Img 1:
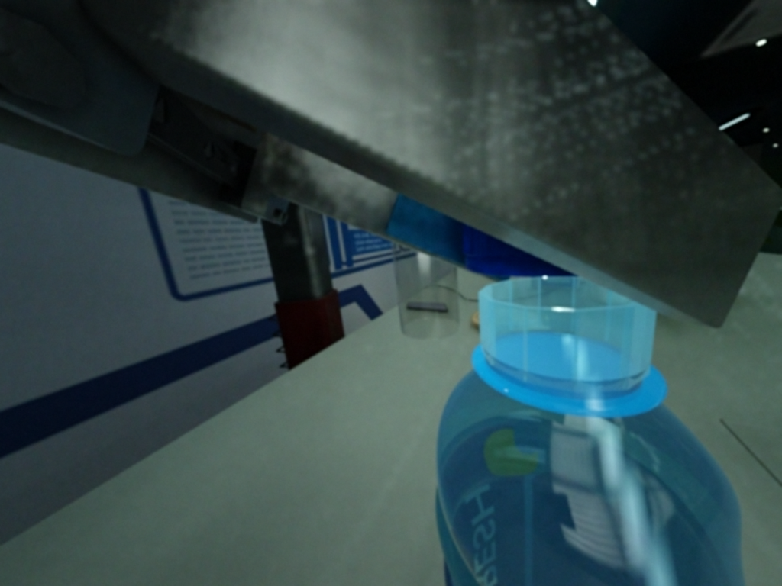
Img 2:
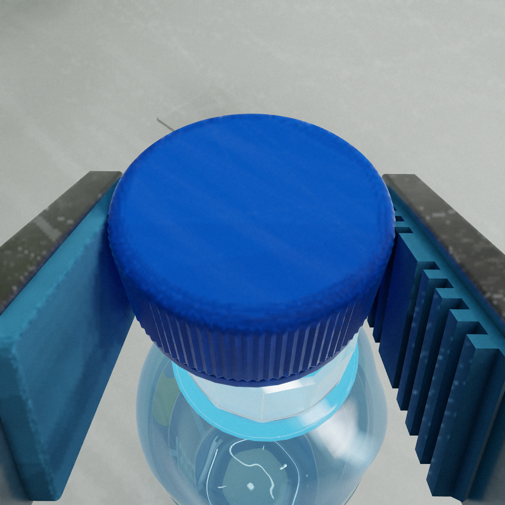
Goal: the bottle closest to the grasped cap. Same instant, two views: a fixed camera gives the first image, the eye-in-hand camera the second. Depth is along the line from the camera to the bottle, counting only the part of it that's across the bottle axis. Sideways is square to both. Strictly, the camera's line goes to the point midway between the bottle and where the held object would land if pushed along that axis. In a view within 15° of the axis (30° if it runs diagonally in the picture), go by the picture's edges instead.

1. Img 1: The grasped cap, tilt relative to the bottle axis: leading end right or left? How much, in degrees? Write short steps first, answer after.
Leading end at (546, 264)
10 mm back along its center line: (548, 225)
If it were straight, that would be at (547, 225)
The difference has a component of 0.6 px right
At about 4.71 px/mm, that's 0.6 / 4.71 = 0.1 mm
Its tail end leans asin(0.1 / 10) = 1° that way, so its leading end points left
So: Left, 1°

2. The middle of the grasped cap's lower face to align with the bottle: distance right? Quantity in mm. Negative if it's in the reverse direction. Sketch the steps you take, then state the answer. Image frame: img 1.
Leading end at (546, 264), bottle at (553, 289)
Gap along the axis ≈ 6.0 mm
Pushed straight on, it lands at (546, 287)
Its miss has a component of 7.4 px left
Scale that way ≈ 4.58 px/mm
Offset = 7.4 / 4.58 = 1.6 mm
So: 1.6

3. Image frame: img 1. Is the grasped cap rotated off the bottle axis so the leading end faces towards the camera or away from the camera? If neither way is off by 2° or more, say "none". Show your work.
If it were straight, the grasped cap would be seen about 82° from end-on
It's seen about 83° from end-on
Its tail end leans 83 - 82 = 1° away from the camera, so its leading end points towards the camera
So: none

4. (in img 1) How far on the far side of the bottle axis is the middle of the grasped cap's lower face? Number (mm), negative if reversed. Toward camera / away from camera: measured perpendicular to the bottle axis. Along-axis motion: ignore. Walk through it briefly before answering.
Img 1: leading end at (546, 264), bottle at (553, 289)
Img 2: leading end at (251, 277), bottle at (268, 298)
Let g be the gap along the axis, d the offset away from img 1's camera, and s the offset to the right in img 1
s ≈ -1.6 mm
In img 1 it looks 6.5 mm out along the axis: 0.97 g + 0.23 d = 6.5
In img 2 it looks -3.2 mm across the axis (right is positive): -0.75 d + 0.66 s = -3.2
Solving: g = 6.0 mm, d = 2.9 mm
So: 2.9

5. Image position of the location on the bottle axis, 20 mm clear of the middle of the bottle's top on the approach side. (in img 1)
(555, 207)

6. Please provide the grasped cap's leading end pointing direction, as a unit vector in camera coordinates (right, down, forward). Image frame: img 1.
[0.09, 0.98, 0.20]

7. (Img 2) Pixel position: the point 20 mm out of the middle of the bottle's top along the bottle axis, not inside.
(272, 232)

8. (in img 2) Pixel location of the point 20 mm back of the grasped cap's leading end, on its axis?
(251, 199)

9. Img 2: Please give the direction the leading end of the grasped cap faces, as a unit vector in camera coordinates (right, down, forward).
[0.00, 0.60, 0.80]

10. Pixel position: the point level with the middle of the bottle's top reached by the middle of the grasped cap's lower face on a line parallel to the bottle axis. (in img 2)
(251, 294)

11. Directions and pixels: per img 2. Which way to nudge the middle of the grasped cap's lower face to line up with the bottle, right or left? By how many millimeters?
Right, 3.2 mm

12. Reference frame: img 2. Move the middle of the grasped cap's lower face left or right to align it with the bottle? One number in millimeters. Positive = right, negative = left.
3.2

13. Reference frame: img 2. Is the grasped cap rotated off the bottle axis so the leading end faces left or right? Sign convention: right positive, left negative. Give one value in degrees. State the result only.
0
